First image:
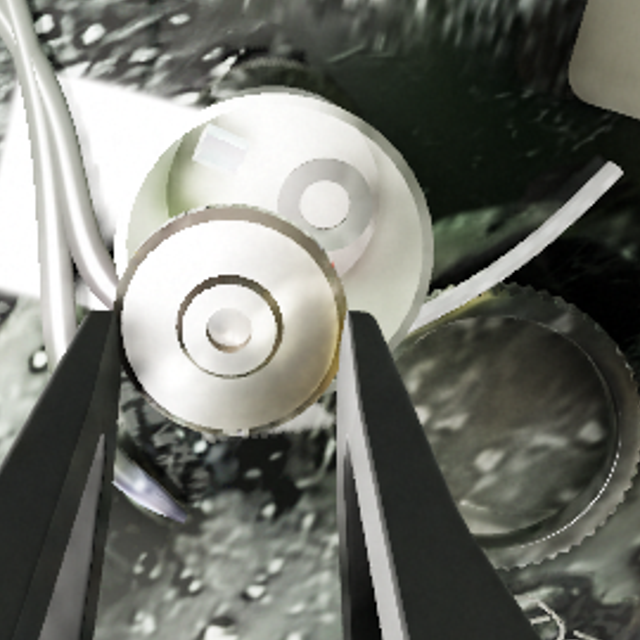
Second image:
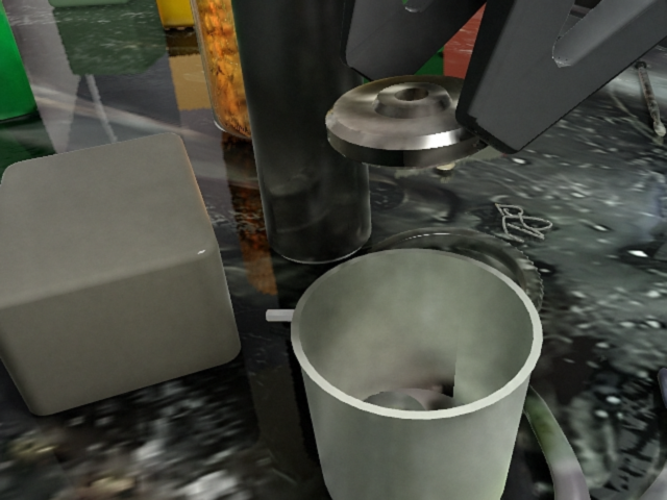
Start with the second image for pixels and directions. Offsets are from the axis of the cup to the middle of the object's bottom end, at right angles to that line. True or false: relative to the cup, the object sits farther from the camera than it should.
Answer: False

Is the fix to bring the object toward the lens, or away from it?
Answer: Away from the lens, 7.6 mm.

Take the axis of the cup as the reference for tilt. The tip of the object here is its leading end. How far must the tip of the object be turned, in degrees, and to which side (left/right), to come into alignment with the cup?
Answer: 2 degrees, left

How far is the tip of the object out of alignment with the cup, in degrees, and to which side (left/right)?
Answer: 2 degrees, right
